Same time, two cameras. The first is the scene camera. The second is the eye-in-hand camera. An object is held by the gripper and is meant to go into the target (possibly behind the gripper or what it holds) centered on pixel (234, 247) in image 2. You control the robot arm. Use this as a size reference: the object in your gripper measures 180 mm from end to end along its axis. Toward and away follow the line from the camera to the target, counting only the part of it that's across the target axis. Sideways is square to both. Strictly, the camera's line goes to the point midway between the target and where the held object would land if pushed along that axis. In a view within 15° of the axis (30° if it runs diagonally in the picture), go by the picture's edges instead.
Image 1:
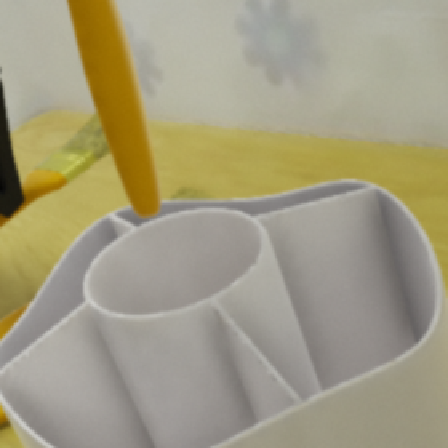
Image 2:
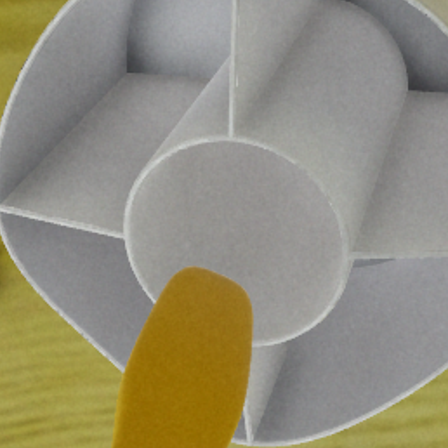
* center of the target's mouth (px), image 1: (169,259)
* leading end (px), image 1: (150,210)
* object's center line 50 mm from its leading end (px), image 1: (102,42)
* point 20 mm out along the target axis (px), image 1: (145,199)
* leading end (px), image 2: (214,281)
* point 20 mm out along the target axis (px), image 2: (211,290)
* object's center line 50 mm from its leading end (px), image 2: (180,402)
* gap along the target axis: 16 mm
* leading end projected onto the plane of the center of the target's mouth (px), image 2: (233,247)
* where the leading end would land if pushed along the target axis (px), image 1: (169,258)

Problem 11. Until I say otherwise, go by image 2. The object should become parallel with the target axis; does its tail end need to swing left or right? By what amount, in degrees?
left, 5.2°

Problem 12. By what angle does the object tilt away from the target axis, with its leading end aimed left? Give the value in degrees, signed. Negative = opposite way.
5.2

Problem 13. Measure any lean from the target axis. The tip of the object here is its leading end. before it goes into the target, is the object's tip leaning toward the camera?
no

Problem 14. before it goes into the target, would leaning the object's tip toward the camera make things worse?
no

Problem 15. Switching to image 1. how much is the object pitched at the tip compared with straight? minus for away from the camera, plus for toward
-6.7°

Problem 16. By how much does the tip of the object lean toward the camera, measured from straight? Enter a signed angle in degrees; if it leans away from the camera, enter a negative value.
-6.7°
